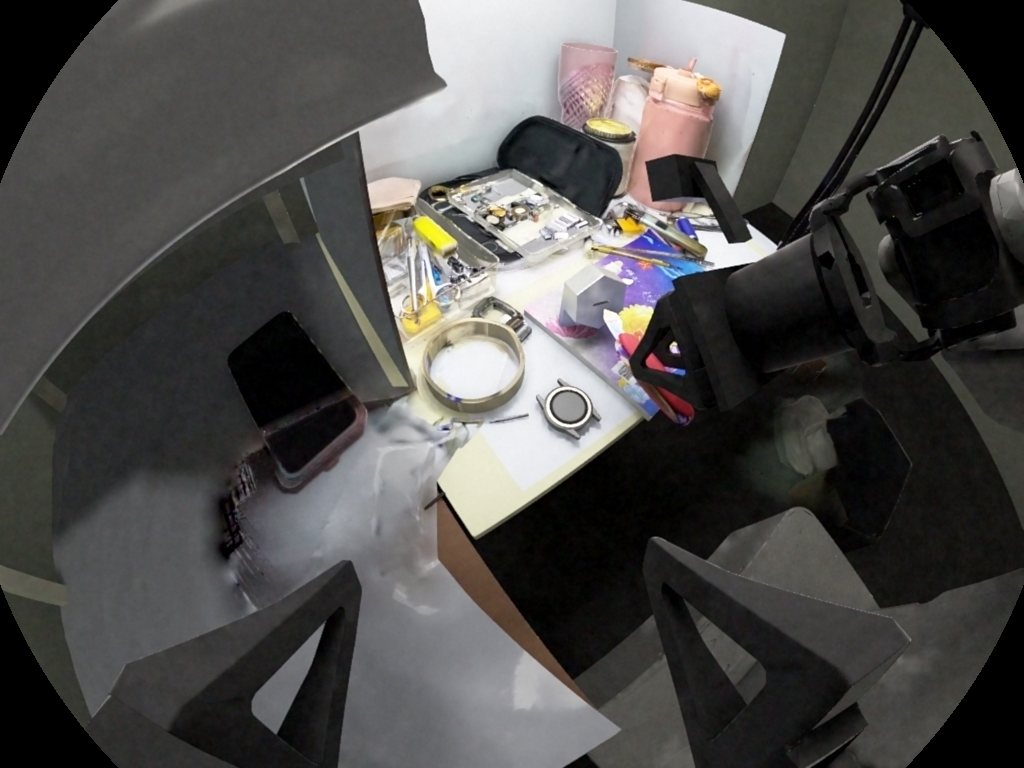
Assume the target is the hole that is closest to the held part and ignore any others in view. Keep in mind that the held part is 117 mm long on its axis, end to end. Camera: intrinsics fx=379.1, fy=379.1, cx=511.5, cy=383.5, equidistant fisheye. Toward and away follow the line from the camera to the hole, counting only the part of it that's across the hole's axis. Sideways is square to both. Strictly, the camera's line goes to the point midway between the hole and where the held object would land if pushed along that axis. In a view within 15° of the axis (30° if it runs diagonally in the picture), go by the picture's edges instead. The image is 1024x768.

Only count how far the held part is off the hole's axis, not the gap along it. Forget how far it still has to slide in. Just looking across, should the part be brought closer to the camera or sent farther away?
closer
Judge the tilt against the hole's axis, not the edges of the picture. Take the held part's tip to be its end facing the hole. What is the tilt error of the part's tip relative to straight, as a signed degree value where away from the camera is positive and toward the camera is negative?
-10°
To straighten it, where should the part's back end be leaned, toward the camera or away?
It should be leaned toward the camera.
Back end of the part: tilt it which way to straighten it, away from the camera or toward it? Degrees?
Toward the camera, 10°
